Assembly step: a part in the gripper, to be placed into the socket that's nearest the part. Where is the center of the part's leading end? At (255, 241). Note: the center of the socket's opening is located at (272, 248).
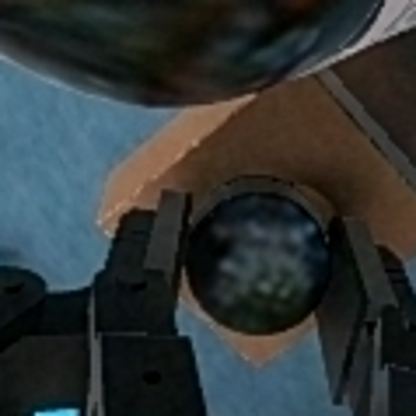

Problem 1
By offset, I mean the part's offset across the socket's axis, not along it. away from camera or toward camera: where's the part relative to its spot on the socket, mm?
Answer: toward camera, 5.6 mm
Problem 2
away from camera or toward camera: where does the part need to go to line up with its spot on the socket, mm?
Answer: away from camera, 5.6 mm
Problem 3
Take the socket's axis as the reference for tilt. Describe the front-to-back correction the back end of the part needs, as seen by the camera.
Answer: Leaning away from the camera
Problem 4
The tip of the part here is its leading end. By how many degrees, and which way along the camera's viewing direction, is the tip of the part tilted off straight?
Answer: 15° away from the camera
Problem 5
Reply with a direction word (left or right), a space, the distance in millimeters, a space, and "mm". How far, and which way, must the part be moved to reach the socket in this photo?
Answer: right 3.6 mm
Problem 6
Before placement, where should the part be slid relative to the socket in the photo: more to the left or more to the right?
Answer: It should be slid more to the right.
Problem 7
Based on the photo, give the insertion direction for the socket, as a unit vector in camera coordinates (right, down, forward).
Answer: [-0.04, -0.44, 0.90]
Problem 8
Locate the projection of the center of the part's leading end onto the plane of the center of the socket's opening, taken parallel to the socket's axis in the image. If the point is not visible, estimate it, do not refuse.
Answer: (254, 228)
